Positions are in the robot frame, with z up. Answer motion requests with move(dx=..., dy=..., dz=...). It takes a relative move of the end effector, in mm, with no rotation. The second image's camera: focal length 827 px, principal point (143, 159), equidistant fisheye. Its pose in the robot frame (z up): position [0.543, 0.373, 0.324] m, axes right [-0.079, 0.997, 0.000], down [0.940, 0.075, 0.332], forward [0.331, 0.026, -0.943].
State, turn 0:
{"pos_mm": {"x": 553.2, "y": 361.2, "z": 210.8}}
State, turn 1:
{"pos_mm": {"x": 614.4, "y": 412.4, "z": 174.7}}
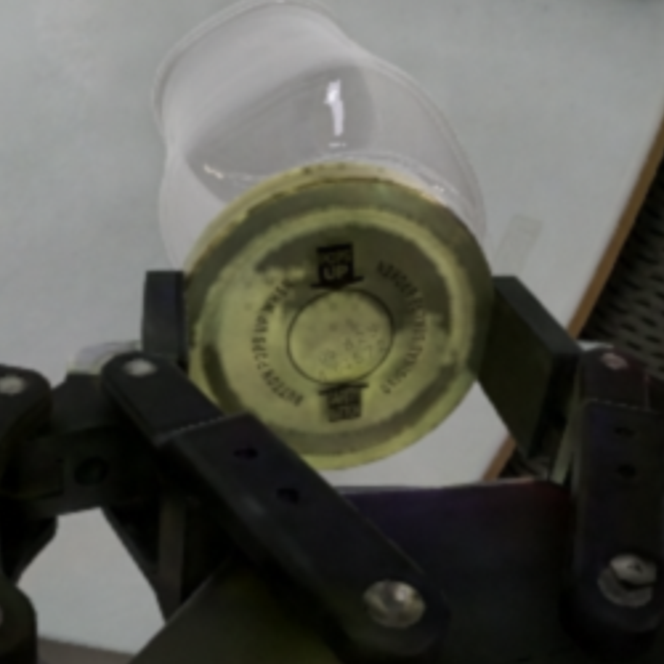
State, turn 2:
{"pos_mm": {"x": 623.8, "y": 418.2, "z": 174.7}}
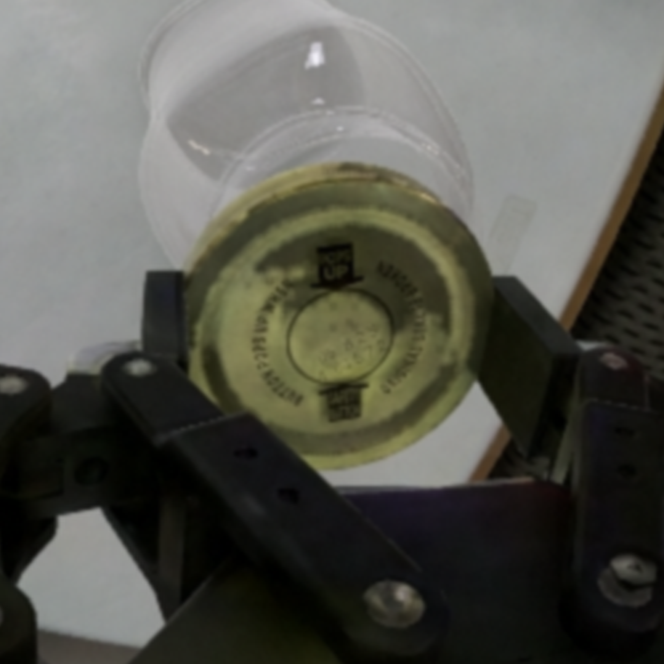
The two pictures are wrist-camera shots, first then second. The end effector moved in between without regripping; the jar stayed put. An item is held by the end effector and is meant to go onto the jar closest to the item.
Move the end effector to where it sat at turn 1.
move(dx=-9.4, dy=-5.8, dz=0.0)
